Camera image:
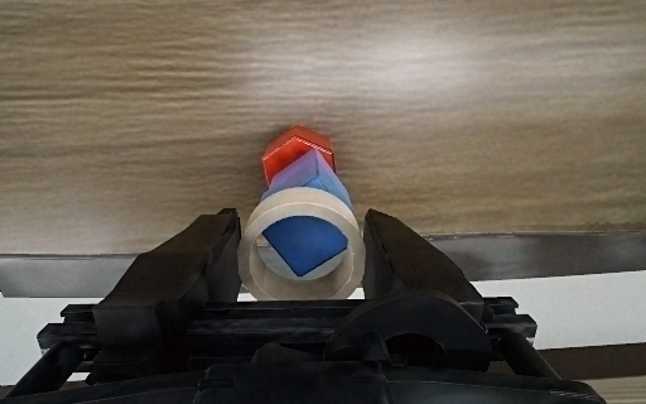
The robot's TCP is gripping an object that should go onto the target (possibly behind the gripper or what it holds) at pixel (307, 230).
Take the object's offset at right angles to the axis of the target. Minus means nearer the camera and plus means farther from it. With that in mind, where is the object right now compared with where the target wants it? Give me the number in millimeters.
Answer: +2.6 mm

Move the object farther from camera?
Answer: No

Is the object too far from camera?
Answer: Yes

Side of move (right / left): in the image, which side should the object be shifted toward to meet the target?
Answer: Right

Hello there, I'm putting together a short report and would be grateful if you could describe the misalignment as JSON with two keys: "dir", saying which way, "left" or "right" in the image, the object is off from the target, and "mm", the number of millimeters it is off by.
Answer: {"dir": "left", "mm": 1.8}
